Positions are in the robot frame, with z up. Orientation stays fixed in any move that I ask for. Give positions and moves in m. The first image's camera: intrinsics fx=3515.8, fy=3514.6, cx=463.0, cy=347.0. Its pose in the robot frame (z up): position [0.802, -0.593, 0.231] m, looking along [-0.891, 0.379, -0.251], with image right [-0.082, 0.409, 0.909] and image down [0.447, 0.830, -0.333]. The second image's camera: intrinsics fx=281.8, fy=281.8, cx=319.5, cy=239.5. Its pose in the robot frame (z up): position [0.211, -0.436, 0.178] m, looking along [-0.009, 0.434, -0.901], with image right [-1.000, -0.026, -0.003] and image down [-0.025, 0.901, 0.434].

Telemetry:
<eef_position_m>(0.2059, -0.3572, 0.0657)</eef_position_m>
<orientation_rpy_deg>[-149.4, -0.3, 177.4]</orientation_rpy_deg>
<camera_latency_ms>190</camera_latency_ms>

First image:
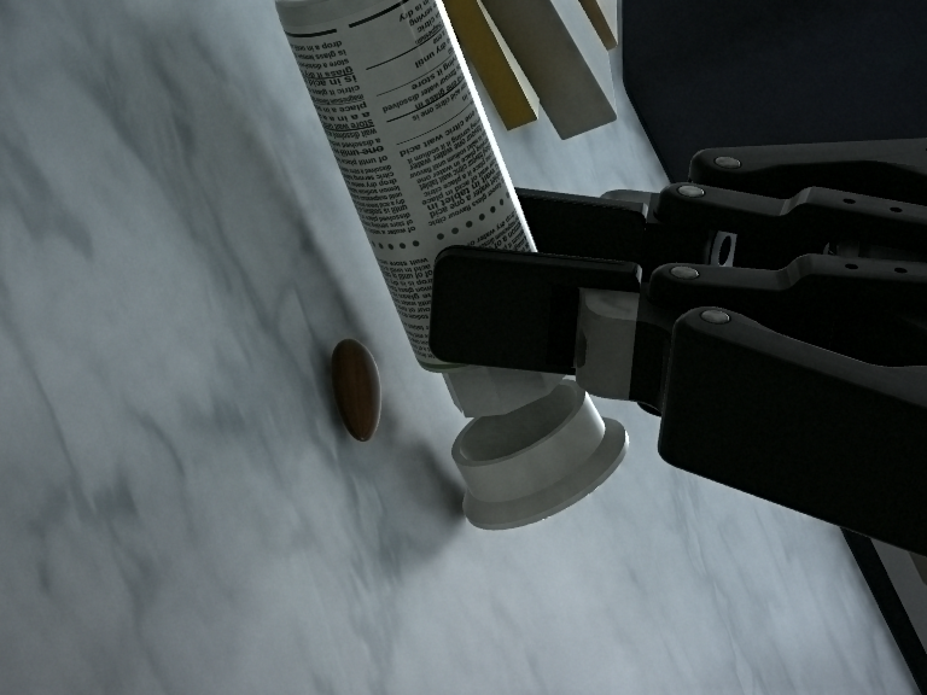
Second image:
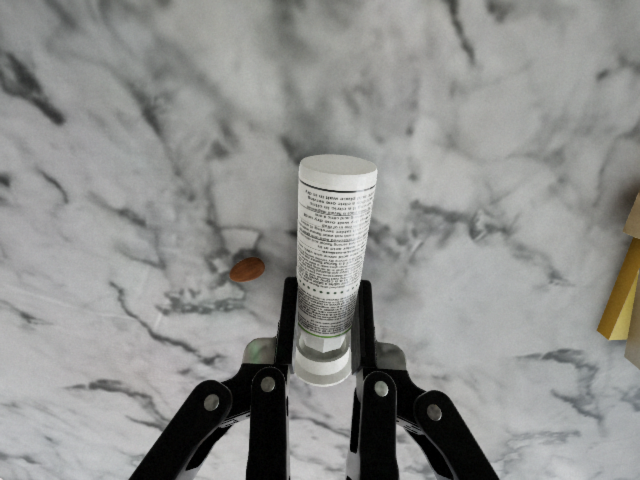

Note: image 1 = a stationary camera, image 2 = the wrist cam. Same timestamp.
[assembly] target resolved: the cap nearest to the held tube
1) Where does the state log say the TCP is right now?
(0.2059, -0.3572, 0.0657)
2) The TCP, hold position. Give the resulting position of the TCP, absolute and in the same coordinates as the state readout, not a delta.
(0.2059, -0.3572, 0.0657)
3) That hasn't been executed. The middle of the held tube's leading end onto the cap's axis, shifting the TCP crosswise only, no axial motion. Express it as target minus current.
(0.0001, 0.0001, -0.0022)
